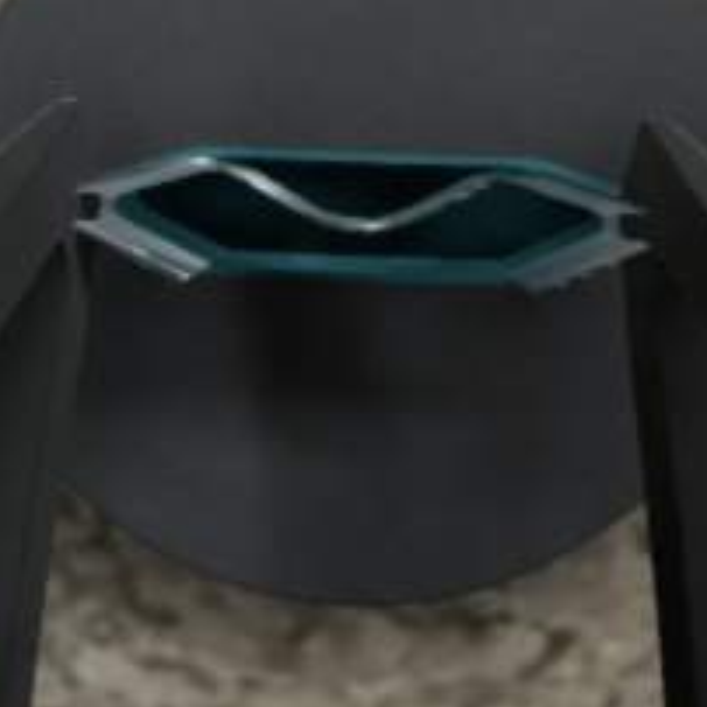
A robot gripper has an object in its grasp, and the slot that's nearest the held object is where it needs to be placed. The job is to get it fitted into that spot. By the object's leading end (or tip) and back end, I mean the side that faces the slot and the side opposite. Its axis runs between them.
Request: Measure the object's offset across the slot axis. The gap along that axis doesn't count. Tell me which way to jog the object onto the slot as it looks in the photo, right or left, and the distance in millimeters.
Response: Right, 1.5 millimeters
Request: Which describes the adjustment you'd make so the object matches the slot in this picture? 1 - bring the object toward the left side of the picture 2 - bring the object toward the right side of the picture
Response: 2
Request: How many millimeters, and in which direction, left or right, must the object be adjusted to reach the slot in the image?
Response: 1.5 mm, right
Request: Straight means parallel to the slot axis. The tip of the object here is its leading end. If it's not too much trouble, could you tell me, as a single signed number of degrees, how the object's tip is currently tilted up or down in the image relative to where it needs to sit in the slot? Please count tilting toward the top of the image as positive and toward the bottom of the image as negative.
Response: -6°
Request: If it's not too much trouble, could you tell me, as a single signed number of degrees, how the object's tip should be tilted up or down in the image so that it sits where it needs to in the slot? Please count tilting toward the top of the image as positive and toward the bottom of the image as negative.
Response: +6°
